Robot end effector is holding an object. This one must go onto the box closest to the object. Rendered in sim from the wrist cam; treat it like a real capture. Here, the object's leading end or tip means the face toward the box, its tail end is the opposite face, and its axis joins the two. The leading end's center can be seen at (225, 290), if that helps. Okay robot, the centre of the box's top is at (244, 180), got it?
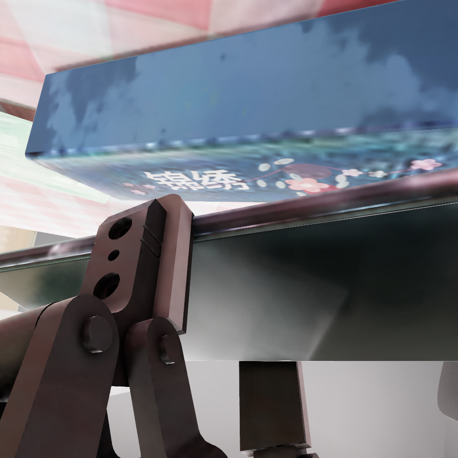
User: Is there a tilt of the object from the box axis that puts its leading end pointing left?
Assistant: no

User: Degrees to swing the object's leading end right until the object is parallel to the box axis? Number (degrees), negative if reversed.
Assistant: -4

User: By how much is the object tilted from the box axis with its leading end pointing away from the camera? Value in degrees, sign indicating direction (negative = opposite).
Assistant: 26

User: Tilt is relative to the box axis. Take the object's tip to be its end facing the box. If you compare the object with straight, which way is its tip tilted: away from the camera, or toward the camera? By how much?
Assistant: Away from the camera, 26 degrees

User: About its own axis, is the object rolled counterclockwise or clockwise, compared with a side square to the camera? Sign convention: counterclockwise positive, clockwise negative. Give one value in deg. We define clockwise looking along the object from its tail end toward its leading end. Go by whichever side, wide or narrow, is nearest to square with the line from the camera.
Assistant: 34

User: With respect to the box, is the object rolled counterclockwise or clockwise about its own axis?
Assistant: counterclockwise

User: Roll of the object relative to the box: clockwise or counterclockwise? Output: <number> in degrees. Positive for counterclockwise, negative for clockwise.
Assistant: 3
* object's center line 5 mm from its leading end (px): (222, 304)
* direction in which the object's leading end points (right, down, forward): [0.20, -0.77, 0.60]
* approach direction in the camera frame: [0.16, -0.97, 0.20]
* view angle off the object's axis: 61 degrees
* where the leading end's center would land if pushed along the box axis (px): (243, 180)
